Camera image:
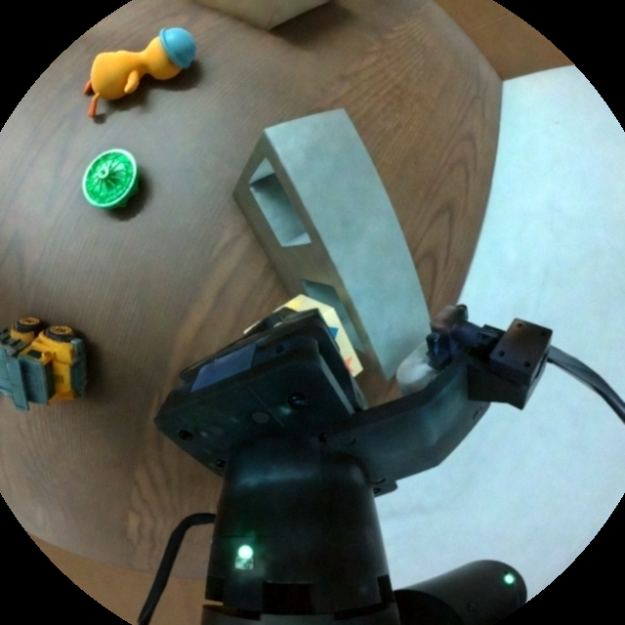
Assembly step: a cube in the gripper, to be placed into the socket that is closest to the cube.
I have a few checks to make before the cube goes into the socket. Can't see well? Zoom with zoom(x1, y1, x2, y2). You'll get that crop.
zoom(260, 250, 450, 440)
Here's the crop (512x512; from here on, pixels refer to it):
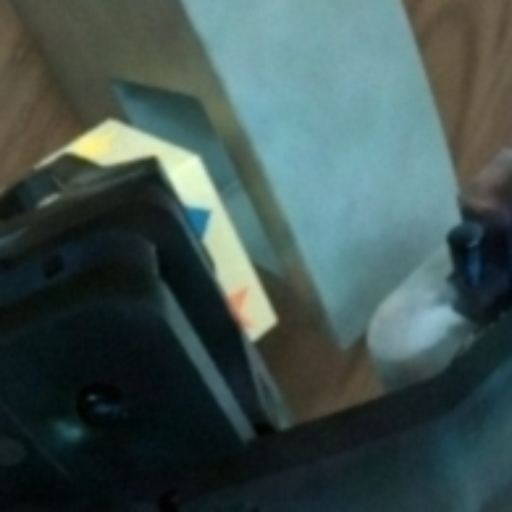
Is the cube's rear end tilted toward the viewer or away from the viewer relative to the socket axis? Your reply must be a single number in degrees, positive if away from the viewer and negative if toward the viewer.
1
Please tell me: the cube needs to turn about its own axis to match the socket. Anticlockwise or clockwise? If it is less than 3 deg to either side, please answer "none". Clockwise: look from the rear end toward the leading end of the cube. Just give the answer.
none
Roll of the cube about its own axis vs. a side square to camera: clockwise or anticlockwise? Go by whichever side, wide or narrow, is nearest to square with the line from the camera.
Clockwise
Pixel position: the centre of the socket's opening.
(191, 171)
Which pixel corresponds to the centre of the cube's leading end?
(191, 214)
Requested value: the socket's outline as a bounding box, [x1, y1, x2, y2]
[106, 76, 286, 280]
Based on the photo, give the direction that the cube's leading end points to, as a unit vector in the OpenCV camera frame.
[0.80, -0.55, 0.23]
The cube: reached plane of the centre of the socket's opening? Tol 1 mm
No
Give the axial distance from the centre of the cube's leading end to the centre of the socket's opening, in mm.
5.5 mm
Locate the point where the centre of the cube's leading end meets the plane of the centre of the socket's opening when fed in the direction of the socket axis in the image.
(208, 201)
